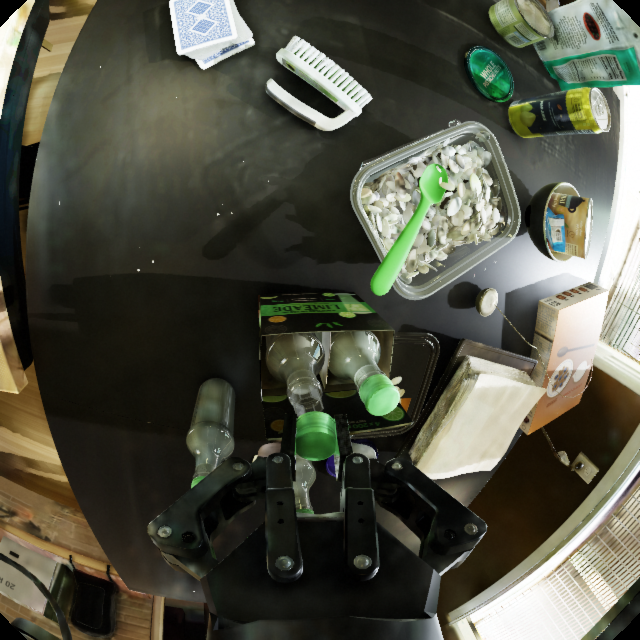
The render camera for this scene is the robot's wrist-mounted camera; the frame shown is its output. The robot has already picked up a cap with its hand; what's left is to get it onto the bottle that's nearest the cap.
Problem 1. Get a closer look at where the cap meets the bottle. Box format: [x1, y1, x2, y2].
[260, 380, 360, 480]
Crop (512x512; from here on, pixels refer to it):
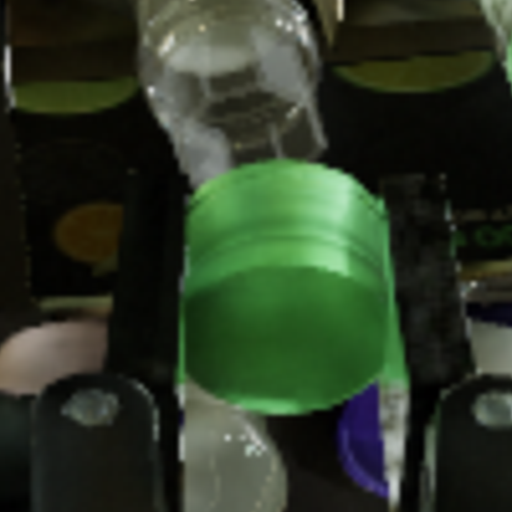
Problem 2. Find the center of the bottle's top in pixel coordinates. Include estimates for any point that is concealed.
(250, 143)
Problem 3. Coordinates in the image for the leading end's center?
(280, 238)
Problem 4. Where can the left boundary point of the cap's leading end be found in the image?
(177, 254)
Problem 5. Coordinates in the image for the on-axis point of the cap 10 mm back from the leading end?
(283, 297)
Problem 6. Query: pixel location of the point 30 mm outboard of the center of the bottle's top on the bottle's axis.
(295, 304)
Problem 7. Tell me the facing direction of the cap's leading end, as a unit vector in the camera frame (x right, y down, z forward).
[-0.04, -0.39, 0.92]
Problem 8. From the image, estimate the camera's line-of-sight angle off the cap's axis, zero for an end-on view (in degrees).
43 degrees
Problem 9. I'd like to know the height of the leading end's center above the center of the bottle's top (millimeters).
18.8 mm
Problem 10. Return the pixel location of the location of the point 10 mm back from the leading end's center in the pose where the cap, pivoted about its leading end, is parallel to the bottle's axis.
(297, 295)
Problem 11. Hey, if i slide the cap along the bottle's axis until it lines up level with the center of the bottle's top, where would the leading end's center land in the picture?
(253, 142)
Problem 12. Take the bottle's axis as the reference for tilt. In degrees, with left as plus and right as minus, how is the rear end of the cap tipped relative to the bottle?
+9°
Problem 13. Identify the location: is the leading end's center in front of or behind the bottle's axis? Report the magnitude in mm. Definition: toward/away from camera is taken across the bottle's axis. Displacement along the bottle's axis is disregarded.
In front, 0.1 mm
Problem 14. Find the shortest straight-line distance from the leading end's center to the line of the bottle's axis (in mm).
0.4 mm
